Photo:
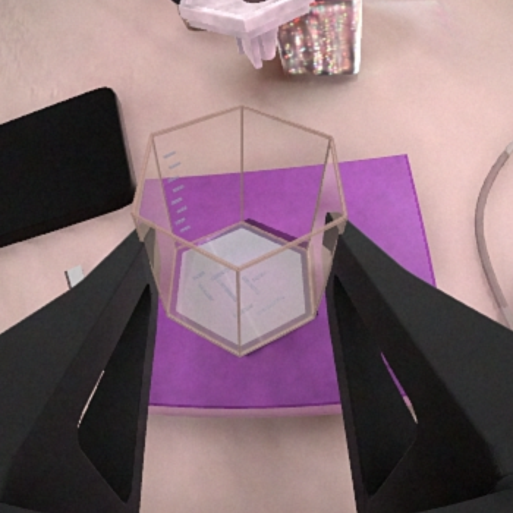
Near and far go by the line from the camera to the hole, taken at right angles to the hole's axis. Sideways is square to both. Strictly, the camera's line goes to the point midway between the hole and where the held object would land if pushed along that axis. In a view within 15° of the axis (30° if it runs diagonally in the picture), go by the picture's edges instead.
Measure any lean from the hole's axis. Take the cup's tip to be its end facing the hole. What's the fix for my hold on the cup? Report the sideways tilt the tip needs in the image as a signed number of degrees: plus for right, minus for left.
13°
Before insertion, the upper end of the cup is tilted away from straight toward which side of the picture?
Right
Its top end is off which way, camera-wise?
Away from the camera.
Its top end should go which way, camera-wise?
Toward the camera.
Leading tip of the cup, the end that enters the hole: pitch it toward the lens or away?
Away
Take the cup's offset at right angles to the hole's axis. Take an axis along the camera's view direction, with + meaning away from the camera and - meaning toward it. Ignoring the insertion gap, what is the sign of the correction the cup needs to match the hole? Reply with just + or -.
+
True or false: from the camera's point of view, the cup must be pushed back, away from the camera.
True
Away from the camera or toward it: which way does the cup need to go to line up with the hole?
away
